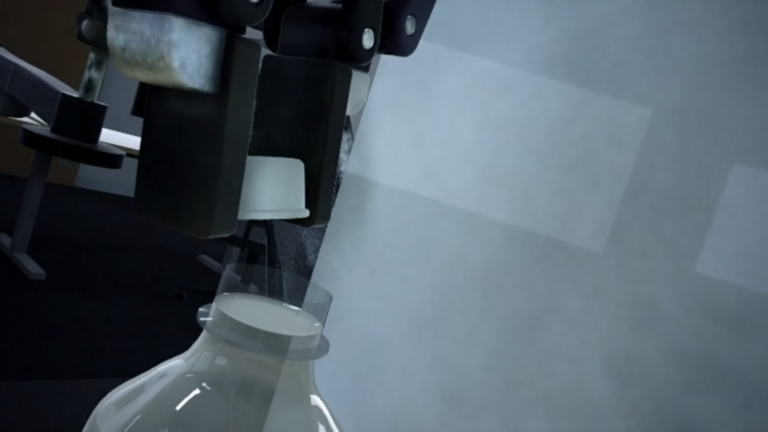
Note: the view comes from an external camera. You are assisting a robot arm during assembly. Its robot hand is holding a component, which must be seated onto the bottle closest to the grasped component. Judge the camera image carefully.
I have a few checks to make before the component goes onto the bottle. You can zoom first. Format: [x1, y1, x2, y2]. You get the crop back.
[0, 0, 430, 430]
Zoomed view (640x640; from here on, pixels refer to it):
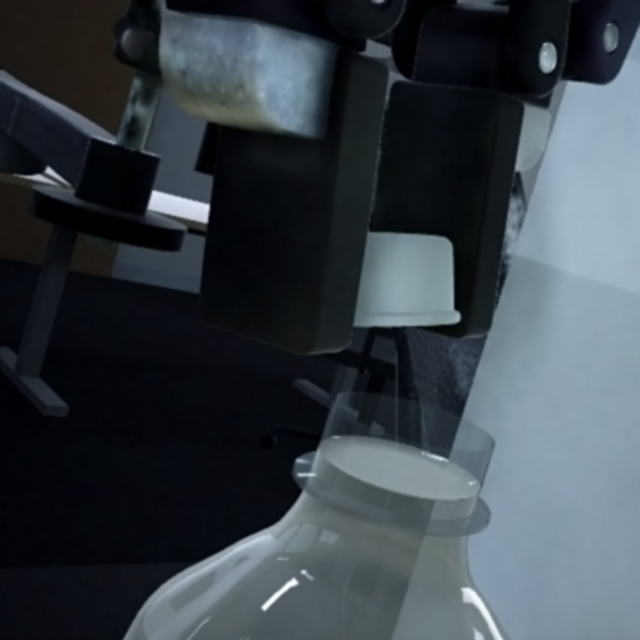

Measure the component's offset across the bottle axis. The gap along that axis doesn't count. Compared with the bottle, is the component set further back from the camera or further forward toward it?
Further forward

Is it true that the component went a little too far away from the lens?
No
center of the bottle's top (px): [401, 465]
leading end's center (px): [360, 321]
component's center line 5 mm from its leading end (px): [360, 286]
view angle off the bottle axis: 74°
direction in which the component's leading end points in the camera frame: [-0.01, 1.00, 0.05]

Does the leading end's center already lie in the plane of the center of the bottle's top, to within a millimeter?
no
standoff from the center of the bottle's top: 20.0 mm
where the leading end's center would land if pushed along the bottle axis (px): [320, 451]
